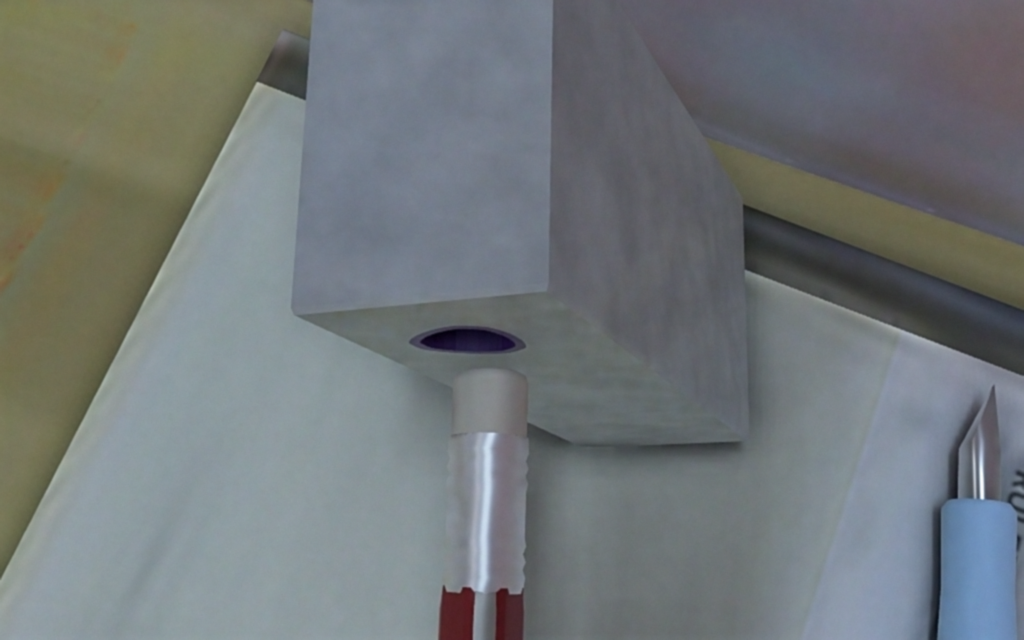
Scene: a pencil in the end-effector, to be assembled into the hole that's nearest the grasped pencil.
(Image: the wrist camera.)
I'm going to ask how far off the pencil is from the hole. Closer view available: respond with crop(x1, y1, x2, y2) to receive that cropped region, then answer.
crop(330, 260, 670, 600)
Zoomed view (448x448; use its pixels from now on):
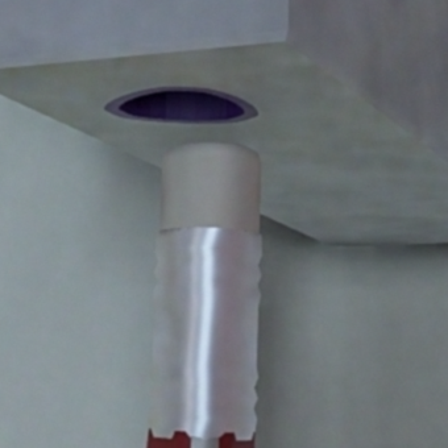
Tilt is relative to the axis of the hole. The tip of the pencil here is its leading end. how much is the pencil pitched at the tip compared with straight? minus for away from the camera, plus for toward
+4°
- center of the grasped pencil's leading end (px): (213, 146)
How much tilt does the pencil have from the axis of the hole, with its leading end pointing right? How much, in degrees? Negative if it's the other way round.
1
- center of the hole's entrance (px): (182, 107)
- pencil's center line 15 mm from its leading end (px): (204, 372)
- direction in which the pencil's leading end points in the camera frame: [0.03, -0.98, 0.19]
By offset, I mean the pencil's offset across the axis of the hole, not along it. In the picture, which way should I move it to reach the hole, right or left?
left
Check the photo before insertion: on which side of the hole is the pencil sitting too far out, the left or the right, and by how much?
The right, 2.2 mm
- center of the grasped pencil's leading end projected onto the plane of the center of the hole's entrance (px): (214, 107)
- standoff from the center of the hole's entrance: 0.27 cm
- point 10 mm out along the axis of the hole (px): (177, 253)
